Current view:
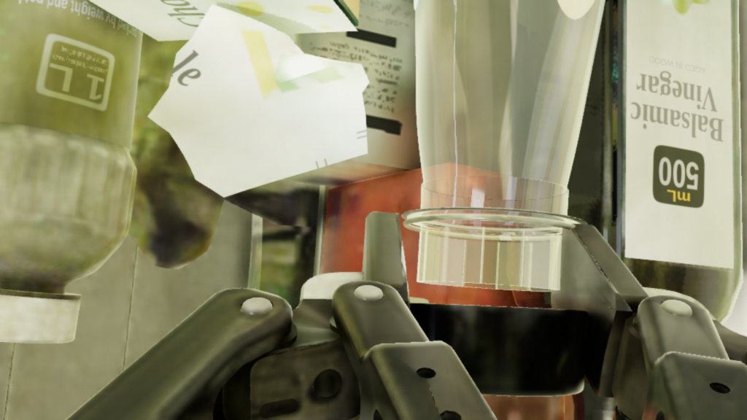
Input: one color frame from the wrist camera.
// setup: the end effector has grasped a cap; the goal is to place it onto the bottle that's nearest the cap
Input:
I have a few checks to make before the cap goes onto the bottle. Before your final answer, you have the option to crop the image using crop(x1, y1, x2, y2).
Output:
crop(300, 50, 670, 420)
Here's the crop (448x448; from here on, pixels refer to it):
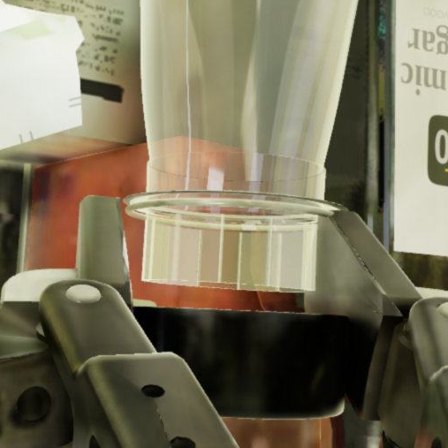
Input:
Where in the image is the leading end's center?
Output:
(225, 310)
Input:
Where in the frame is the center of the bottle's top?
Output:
(229, 286)
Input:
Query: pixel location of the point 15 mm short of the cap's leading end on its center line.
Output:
(222, 399)
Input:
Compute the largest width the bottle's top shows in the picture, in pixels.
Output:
179 px
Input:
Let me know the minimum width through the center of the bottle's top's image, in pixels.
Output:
7 px
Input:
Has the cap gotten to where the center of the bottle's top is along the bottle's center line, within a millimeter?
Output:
no
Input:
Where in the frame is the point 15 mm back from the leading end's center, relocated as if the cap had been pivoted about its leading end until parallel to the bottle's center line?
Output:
(220, 399)
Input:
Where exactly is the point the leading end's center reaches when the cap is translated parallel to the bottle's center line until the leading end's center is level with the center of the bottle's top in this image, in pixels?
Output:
(227, 281)
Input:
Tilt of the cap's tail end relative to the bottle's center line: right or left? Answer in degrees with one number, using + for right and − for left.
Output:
1
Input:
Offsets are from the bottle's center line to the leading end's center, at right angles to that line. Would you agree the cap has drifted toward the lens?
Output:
Yes
